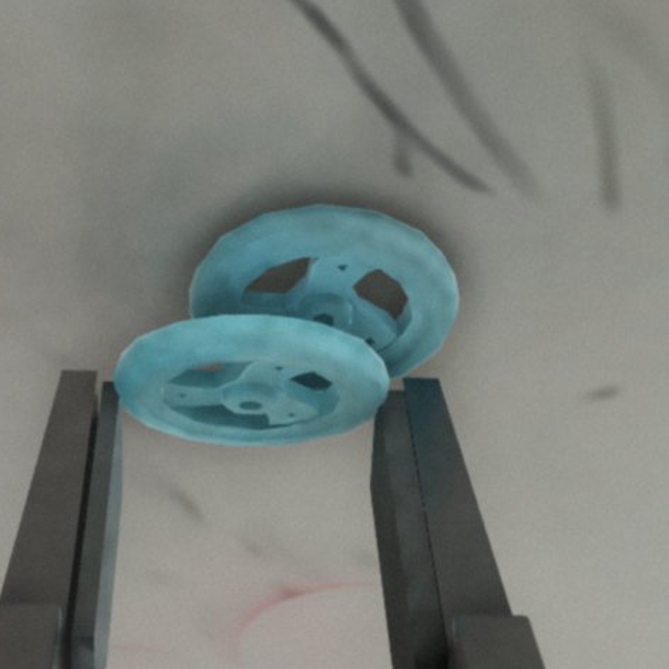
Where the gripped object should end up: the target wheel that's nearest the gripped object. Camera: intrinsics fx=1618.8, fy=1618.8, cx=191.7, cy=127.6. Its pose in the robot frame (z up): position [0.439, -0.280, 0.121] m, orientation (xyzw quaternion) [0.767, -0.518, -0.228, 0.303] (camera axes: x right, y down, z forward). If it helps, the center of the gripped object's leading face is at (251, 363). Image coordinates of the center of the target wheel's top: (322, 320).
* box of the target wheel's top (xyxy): [192, 233, 454, 398]
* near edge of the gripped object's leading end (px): (247, 306)
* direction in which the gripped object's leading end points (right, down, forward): [0.03, -0.85, 0.52]
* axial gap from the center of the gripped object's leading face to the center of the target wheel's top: 4.5 mm
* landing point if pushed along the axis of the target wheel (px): (251, 332)
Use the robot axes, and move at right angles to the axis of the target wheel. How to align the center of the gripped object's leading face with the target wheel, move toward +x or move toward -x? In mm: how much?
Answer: +x, 5.2 mm
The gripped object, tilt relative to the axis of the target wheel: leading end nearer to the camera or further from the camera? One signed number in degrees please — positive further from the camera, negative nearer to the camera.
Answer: -14
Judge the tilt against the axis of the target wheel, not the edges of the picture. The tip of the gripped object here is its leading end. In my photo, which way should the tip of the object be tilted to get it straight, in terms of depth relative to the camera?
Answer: Away from the camera
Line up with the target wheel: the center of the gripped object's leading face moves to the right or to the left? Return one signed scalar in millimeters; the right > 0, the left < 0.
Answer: +8.1
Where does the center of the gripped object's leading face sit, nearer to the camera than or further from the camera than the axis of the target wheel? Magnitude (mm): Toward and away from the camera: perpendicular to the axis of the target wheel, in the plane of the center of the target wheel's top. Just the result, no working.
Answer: further, 2.1 mm
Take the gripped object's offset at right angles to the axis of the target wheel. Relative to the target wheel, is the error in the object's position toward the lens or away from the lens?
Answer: Away from the lens
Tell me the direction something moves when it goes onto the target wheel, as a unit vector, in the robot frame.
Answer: [0.00, 0.00, -1.00]
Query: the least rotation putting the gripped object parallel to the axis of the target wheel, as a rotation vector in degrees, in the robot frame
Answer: [-5, 13, 0]
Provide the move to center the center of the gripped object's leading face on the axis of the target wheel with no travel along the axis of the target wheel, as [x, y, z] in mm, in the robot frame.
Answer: [5.2, -6.6, 0.0]
